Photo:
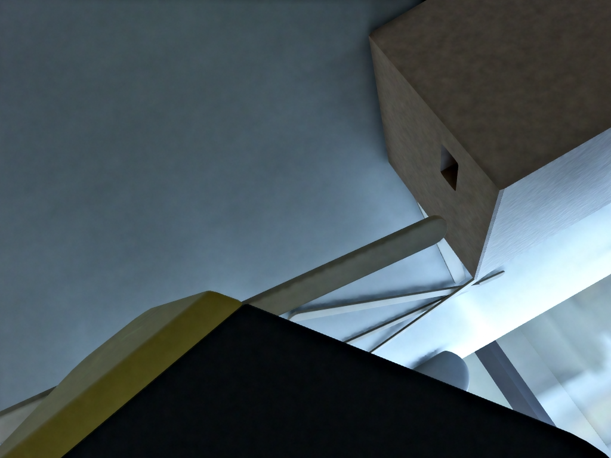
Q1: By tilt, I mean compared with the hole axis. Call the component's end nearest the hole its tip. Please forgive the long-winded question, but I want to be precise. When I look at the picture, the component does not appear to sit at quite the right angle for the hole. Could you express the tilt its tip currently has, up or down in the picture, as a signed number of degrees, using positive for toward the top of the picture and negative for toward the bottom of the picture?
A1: -5.5°

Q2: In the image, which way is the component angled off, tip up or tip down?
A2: Tip down

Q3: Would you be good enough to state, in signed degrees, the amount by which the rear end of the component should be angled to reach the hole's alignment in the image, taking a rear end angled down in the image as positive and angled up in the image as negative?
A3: +5.5°

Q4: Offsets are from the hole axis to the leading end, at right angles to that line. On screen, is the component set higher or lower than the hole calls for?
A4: lower

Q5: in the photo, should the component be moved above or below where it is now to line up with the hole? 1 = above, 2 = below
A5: 1

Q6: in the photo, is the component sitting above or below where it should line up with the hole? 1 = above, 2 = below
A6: 2

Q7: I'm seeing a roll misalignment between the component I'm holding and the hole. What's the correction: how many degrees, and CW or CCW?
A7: 21.9° CW

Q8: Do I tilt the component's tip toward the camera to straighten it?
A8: Yes.

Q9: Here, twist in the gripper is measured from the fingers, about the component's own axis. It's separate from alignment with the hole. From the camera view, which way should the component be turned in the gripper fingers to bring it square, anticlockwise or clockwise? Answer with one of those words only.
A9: clockwise

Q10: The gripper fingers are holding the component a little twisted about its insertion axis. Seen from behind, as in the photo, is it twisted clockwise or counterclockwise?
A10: Counterclockwise

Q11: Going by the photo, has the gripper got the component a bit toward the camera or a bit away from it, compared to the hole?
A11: A bit away from the camera, 8.2 mm.

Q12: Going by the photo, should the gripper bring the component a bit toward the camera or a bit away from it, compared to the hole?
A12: A bit toward the camera, 8.2 mm.

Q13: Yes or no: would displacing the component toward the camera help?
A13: Yes
